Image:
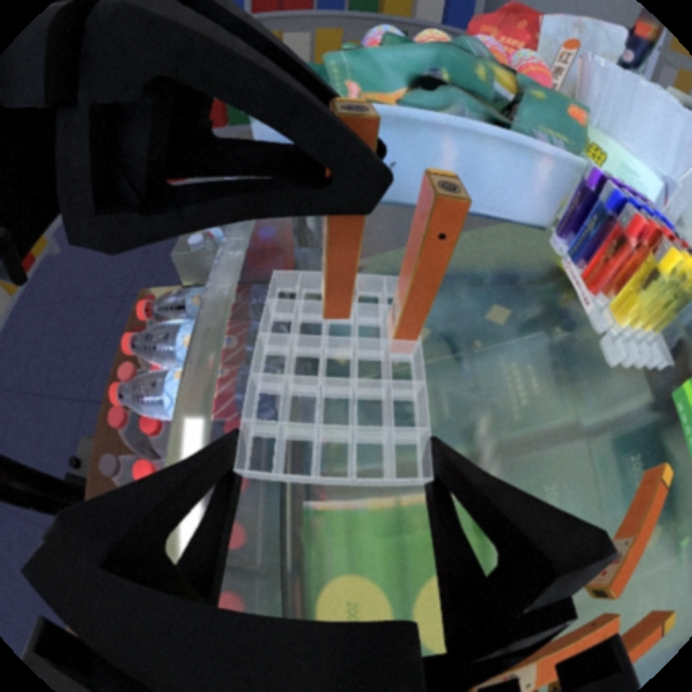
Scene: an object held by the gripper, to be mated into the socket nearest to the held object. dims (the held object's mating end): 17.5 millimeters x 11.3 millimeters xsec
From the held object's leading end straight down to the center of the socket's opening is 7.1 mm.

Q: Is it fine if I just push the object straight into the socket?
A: Not yet. Roll the object 7° clockwise, as seen from its top. Shift the object 2.8 mm right and 2.5 mm to the near side. Then slide it straight in.
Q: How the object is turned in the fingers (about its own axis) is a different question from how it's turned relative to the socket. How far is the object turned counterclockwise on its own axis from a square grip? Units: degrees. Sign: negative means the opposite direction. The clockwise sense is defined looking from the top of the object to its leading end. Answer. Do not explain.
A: 7
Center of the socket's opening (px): [340, 318]
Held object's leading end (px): [335, 303]
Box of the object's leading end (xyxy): [321, 288, 350, 320]
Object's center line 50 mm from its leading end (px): [344, 201]
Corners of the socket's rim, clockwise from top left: [327, 302], [355, 303], [355, 337], [324, 335]
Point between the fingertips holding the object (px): [380, 179]
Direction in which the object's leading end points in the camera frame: [-0.08, 0.53, 0.84]
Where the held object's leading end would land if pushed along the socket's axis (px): [334, 314]
